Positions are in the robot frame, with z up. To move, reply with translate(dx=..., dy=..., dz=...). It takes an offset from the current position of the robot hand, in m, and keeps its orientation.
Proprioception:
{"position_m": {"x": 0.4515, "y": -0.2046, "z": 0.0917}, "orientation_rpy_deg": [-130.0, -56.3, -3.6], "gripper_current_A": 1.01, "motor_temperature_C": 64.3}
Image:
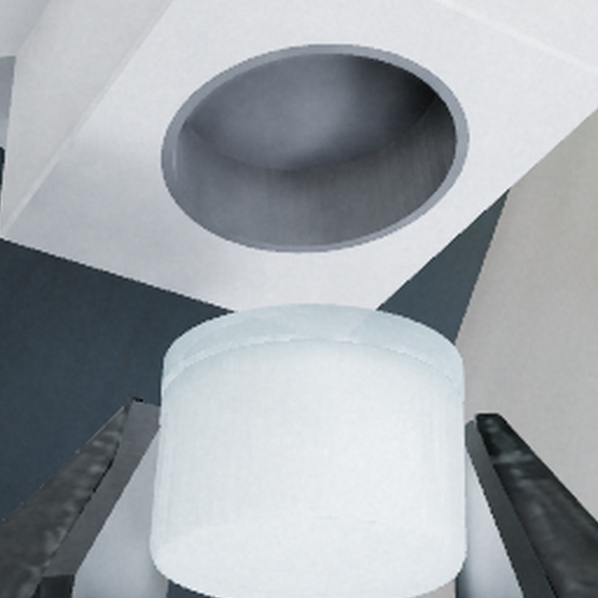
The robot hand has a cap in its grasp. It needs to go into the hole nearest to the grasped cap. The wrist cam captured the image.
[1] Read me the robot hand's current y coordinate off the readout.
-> -0.2046
